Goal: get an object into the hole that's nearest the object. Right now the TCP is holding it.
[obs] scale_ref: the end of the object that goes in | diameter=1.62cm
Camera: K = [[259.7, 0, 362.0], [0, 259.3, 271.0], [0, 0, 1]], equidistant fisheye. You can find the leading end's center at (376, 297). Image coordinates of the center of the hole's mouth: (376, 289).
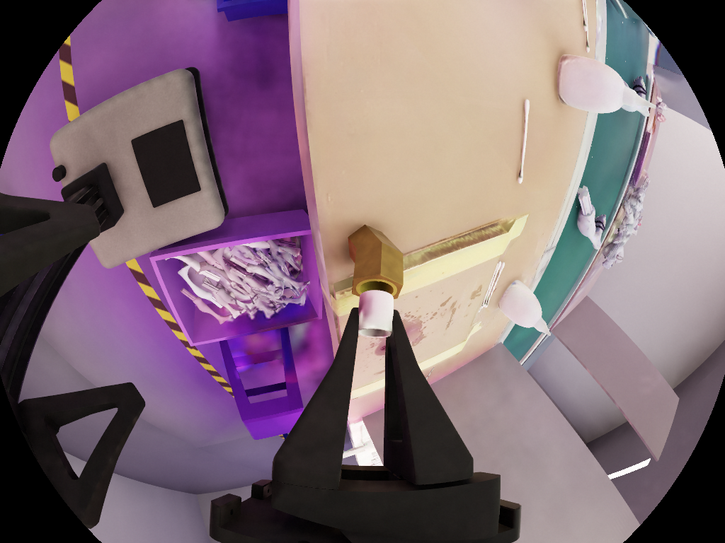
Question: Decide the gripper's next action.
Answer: Tilt the object's rear end 4.2° towards the camera, pivoting on its leading end. Shift the object 8.6 mm away from the camera. Then push it straight in.
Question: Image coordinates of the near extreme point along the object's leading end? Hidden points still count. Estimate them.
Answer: (376, 289)
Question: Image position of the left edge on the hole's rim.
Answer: (359, 288)
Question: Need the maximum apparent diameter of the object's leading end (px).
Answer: 34 px
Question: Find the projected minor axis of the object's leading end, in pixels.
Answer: 14 px
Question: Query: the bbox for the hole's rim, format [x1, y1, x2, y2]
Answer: [359, 281, 393, 297]
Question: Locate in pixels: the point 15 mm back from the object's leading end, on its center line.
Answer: (374, 327)
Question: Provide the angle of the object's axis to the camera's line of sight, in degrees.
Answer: 66.1°
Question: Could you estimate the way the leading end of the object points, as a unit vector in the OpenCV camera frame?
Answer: [0.07, -0.87, 0.49]
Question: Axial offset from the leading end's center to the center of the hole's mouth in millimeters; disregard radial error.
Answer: 8.8 mm
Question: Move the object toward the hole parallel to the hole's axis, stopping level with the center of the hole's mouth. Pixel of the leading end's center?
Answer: (377, 281)
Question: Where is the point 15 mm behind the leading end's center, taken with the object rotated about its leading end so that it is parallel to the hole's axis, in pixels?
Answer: (374, 326)
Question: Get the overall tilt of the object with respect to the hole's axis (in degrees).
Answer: 4.2°
